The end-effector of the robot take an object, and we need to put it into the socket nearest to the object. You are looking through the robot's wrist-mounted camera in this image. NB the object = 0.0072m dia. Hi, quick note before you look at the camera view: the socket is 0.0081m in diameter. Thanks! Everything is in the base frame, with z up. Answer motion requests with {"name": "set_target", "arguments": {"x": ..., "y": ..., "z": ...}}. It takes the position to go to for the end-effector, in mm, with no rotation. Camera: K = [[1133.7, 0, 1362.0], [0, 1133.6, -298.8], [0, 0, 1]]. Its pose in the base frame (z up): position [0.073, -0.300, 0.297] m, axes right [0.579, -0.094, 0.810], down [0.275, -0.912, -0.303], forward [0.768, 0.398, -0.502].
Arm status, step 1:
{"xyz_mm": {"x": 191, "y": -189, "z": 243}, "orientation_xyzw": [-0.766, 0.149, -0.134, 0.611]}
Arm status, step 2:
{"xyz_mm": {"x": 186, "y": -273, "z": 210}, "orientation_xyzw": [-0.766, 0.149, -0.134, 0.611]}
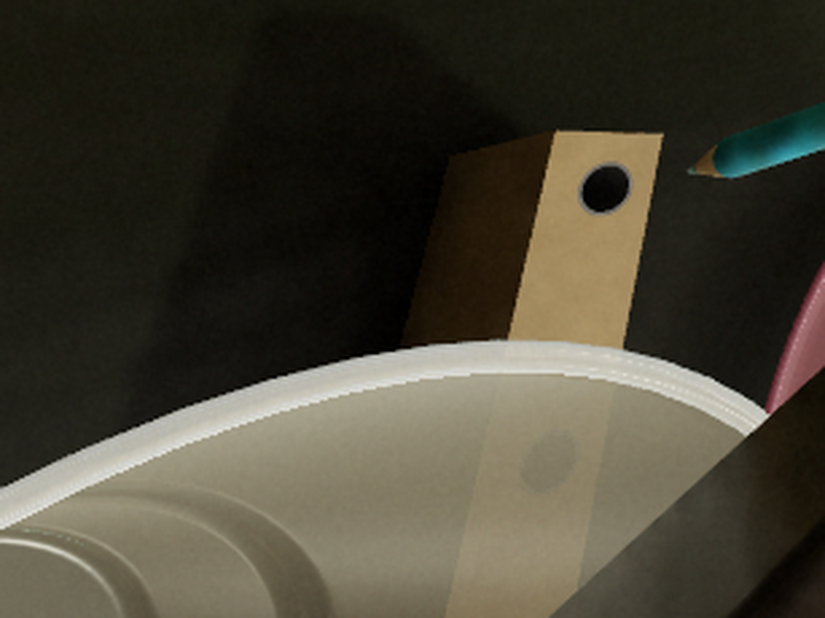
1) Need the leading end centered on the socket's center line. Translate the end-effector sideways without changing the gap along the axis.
{"name": "set_target", "arguments": {"x": 181, "y": -274, "z": 210}}
